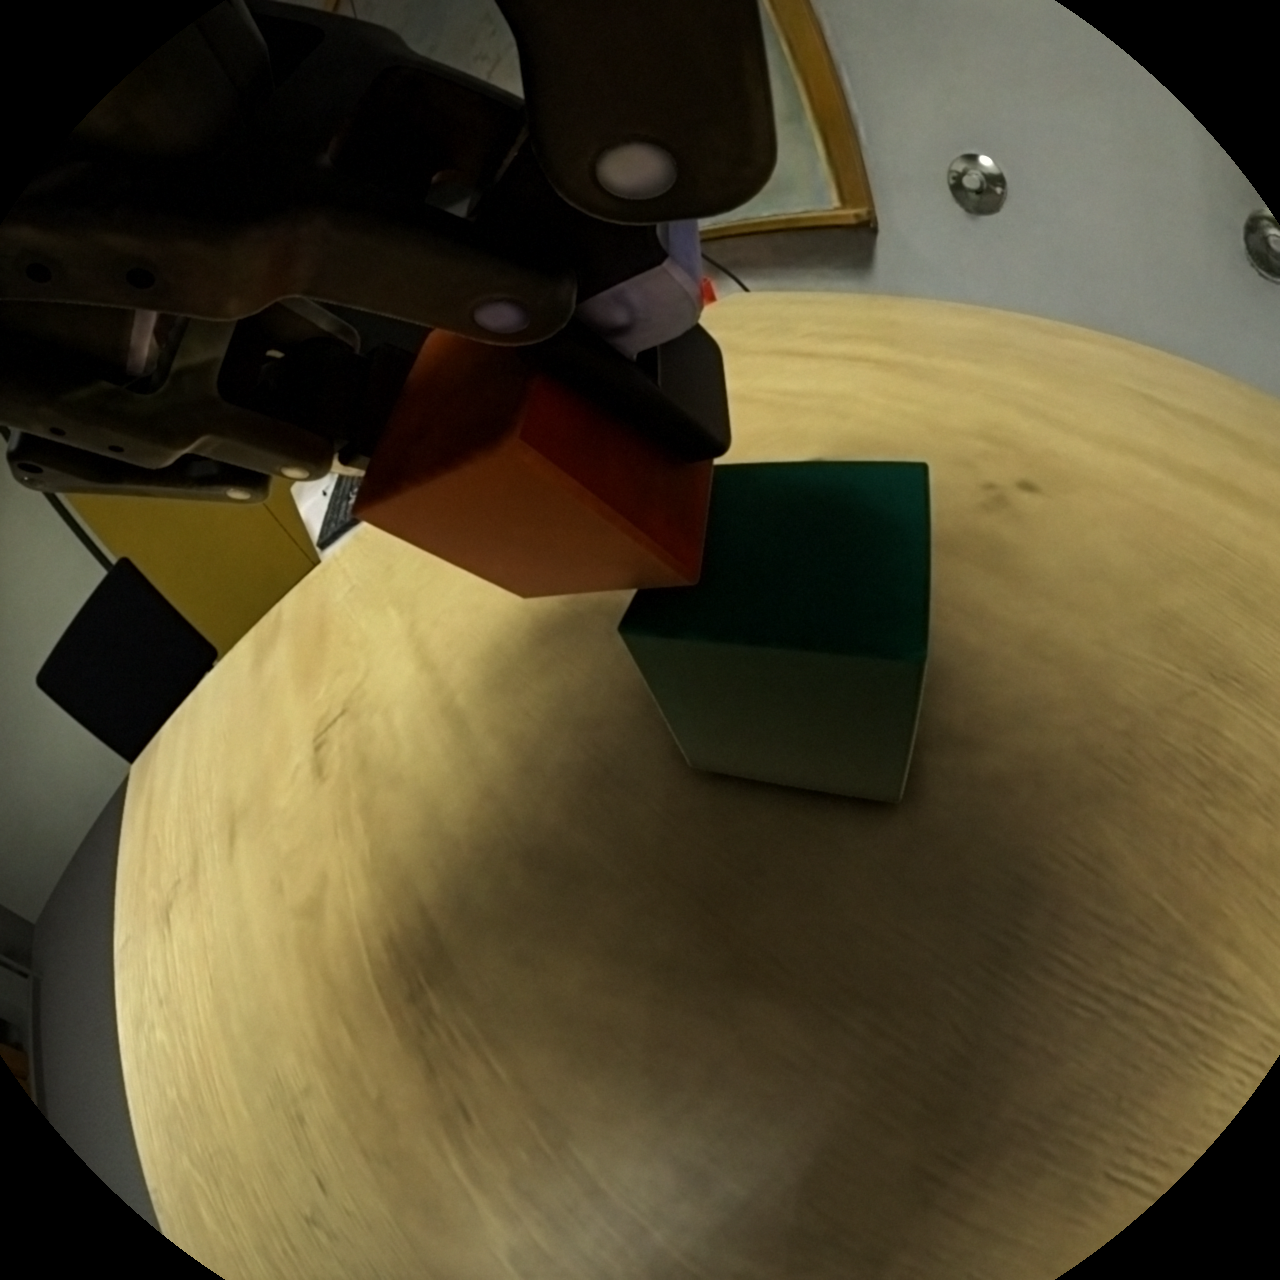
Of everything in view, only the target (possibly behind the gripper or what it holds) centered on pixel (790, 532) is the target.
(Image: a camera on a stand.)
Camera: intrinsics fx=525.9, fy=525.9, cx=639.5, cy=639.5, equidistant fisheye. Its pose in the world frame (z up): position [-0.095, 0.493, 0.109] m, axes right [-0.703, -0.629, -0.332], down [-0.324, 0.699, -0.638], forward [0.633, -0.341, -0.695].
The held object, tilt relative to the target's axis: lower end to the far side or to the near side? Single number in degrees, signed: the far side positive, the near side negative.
18
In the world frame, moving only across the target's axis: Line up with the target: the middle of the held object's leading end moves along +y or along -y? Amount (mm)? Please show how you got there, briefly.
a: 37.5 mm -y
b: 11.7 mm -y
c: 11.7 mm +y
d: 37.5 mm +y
Move right ≈ 27.2 mm, along [-0.69, -0.73, 0.00]
Move to the far side ≈ -11.8 mm, along [0.73, -0.69, 0.00]
y: 27.2 × -0.73 + -11.8 × -0.69 = -11.7 mm
Answer: b
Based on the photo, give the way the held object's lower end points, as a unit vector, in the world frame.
[0.02, -0.42, -0.91]
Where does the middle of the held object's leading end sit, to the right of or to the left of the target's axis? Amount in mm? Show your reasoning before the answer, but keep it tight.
Lower end at (619, 496), target at (790, 532)
Gap along the axis ≈ 10.9 mm
Pushed straight on, it lands at (639, 540)
Its miss has a component of 146.4 px left
Scale that way ≈ 5.38 px/mm
Offset = 146.4 / 5.38 = 27.2 mm
Answer: 27.2 mm left
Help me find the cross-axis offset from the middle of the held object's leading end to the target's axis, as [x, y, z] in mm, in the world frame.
[-27.2, -11.7, 0.0]
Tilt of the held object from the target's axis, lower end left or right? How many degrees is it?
17° right
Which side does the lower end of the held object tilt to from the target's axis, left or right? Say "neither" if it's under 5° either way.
Right
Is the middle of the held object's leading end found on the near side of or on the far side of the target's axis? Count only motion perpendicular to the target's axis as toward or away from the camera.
Far side
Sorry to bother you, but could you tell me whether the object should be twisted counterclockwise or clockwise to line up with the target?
Clockwise
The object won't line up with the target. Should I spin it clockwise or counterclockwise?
Spin it 2° clockwise.
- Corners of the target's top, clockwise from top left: (702, 462), (928, 458), (929, 659), (611, 629)
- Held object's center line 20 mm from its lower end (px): (546, 438)
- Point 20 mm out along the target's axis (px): (768, 433)
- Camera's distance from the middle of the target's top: 9.4 cm
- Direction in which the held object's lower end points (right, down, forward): [0.55, 0.28, 0.78]
